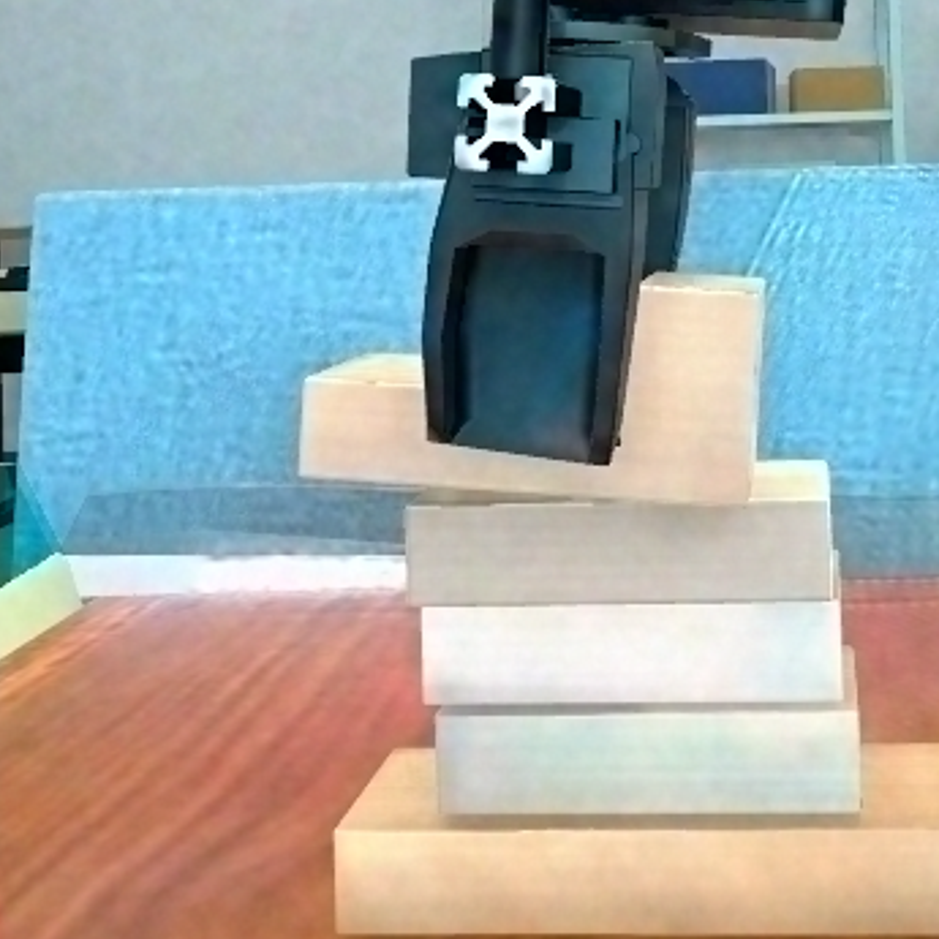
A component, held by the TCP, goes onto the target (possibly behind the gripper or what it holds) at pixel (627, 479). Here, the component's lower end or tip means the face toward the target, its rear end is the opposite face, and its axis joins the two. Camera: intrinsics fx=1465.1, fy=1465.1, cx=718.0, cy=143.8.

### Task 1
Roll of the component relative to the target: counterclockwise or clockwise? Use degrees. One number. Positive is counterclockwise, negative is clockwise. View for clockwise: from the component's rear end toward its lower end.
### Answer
1

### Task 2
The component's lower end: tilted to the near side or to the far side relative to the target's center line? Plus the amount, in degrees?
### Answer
1 degree to the far side

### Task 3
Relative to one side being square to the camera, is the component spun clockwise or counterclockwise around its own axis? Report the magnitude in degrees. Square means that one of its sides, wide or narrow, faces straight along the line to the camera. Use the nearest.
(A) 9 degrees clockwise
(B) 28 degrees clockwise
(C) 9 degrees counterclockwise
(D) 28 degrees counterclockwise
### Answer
A

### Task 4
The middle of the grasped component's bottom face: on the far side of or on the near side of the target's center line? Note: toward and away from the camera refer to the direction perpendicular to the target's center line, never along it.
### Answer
Near side

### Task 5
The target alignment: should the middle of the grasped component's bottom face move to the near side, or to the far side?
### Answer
Far side

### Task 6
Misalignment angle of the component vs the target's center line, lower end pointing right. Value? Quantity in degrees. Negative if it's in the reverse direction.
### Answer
-5

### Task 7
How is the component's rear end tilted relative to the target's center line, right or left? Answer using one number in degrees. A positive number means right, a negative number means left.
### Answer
5

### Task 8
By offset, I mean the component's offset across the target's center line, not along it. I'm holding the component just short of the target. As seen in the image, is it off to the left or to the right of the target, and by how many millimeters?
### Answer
To the left, 13 mm

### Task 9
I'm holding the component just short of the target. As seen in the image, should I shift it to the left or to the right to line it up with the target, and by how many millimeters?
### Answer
To the right, 13 mm

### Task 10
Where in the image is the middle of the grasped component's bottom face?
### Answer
(540, 471)

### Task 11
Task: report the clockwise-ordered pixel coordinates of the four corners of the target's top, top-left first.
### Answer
(399, 505), (452, 464), (829, 456), (832, 498)

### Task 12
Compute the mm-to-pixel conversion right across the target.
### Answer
6.6

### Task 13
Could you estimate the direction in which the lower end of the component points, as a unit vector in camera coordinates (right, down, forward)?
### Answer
[-0.06, 1.00, -0.02]

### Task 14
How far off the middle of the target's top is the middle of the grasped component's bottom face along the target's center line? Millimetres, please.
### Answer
5 mm

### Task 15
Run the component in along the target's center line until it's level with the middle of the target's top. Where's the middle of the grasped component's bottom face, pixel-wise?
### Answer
(541, 506)
